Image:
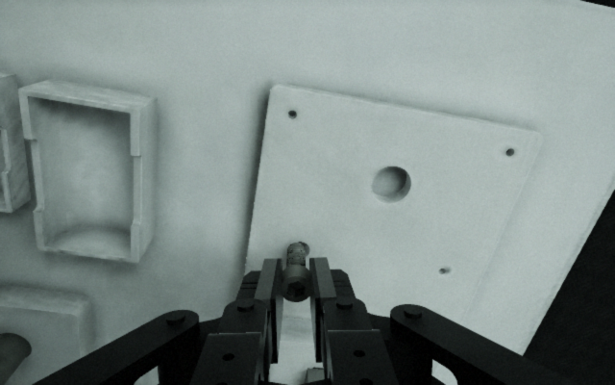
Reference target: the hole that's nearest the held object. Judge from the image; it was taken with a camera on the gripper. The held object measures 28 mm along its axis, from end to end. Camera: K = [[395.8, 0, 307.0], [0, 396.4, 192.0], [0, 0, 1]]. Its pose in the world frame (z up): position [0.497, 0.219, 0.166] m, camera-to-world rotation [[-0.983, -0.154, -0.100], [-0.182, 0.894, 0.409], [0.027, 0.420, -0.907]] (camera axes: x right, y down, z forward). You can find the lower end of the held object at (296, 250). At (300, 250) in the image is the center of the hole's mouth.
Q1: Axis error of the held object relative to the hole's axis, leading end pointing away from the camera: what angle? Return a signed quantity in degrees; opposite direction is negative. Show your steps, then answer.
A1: If it were straight, the held object would be seen about 33° from end-on
It's seen about 32° from end-on
Its tail end leans 33 - 32 = 1° closer to the camera, so its leading end points farther from the camera
Answer: 1

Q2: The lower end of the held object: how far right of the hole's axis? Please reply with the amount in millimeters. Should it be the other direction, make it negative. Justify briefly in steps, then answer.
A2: Leading end at (296, 250), hole at (300, 250)
Gap along the axis ≈ 2.6 mm
Pushed straight in, it lands at (296, 247)
Its miss has a component of 3.9 px left
Scale that way ≈ 2.22 px/mm
Offset = 3.9 / 2.22 = 1.8 mm
Answer: -1.8

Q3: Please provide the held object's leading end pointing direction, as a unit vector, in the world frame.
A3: [0.00, 0.02, -1.00]

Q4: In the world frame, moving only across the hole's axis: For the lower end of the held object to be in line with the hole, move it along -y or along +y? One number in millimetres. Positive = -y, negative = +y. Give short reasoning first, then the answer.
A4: Move right ≈ 1.7 mm, along [-0.98, -0.18, 0.00]
Move farther from the camera ≈ 1.8 mm, along [-0.18, 0.98, 0.00]
y: 1.7 × -0.18 + 1.8 × 0.98 = 1.5 mm
Answer: -1.5

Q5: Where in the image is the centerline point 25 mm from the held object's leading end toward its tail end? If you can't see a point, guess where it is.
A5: (296, 285)

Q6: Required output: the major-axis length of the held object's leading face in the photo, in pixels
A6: 18 px

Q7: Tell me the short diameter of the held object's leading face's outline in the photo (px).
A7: 15 px

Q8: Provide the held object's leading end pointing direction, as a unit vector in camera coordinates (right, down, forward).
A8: [-0.03, -0.40, 0.92]

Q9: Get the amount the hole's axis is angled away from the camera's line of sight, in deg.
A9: 33 degrees

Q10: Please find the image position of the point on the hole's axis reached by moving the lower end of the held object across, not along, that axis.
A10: (300, 253)
